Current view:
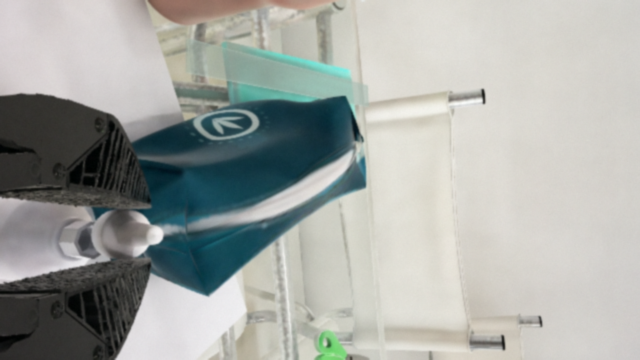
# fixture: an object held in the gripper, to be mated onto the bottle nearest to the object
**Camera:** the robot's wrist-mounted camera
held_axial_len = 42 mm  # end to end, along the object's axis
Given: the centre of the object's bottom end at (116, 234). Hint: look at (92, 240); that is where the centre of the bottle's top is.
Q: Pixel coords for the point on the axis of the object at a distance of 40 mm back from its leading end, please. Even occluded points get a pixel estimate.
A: (153, 235)

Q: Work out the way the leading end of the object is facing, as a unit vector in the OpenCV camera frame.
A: [-0.63, 0.08, 0.77]

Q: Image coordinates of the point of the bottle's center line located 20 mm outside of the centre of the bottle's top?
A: (123, 241)

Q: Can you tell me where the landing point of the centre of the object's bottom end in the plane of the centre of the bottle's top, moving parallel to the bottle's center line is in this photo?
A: (108, 233)

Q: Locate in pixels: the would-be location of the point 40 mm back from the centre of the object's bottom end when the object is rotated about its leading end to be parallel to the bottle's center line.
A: (183, 235)

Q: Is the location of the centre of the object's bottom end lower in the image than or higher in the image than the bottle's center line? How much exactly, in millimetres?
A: Higher, 3 mm

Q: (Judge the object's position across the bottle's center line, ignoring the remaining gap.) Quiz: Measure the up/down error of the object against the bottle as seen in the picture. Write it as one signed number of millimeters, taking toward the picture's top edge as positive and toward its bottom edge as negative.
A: +3 mm

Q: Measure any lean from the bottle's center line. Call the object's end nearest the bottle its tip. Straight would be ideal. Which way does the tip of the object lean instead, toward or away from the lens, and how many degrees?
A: Away from the lens, 17°

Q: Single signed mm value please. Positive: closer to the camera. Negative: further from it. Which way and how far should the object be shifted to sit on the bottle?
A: 7

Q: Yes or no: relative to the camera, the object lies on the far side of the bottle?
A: Yes
